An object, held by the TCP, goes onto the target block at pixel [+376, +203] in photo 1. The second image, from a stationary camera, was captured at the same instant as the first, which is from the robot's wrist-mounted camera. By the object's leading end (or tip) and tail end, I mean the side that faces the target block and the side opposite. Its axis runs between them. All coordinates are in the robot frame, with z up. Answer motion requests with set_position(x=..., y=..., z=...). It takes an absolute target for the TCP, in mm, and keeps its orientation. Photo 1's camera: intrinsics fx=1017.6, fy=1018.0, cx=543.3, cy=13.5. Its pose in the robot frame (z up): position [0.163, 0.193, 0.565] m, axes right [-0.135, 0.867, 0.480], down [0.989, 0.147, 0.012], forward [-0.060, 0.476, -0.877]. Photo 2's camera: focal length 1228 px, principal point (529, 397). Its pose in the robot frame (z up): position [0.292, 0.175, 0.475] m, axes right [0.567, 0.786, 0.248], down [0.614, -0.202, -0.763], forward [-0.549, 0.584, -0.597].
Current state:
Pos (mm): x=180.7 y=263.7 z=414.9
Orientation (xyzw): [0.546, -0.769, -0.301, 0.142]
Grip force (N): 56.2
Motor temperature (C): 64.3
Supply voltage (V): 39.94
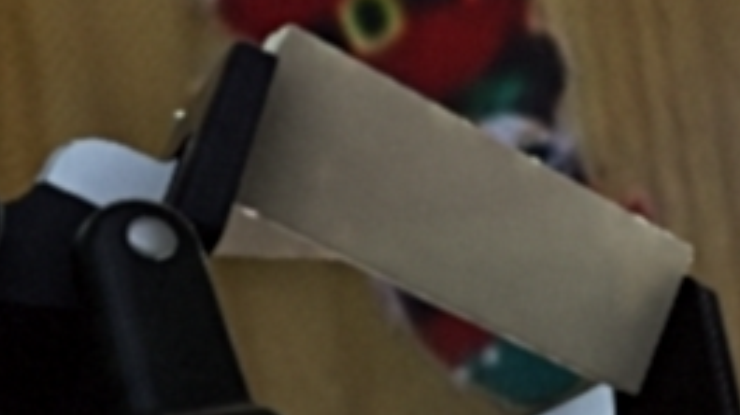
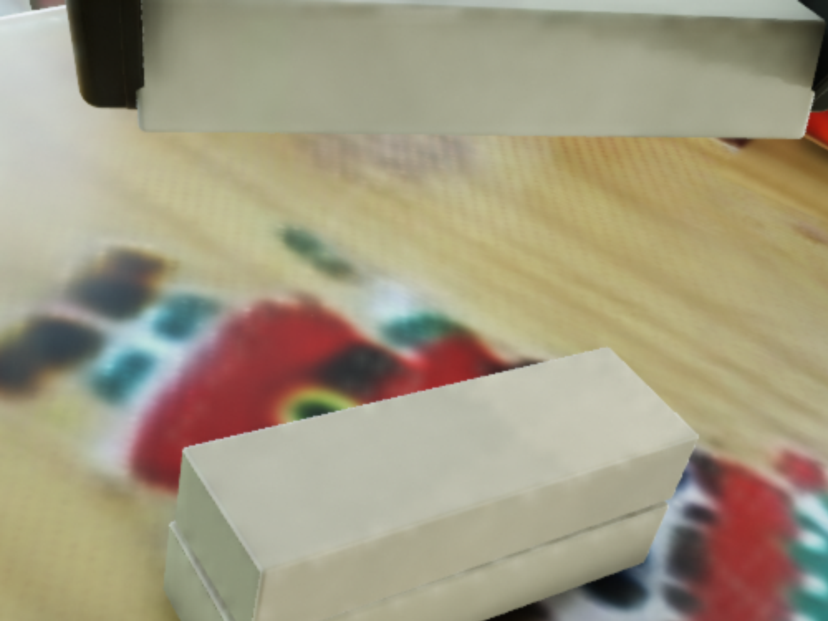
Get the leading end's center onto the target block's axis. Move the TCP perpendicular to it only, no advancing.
set_position(x=187.0, y=271.9, z=414.9)

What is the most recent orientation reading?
[0.546, -0.769, -0.301, 0.142]

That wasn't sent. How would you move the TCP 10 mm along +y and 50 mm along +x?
set_position(x=230.7, y=273.7, z=414.9)
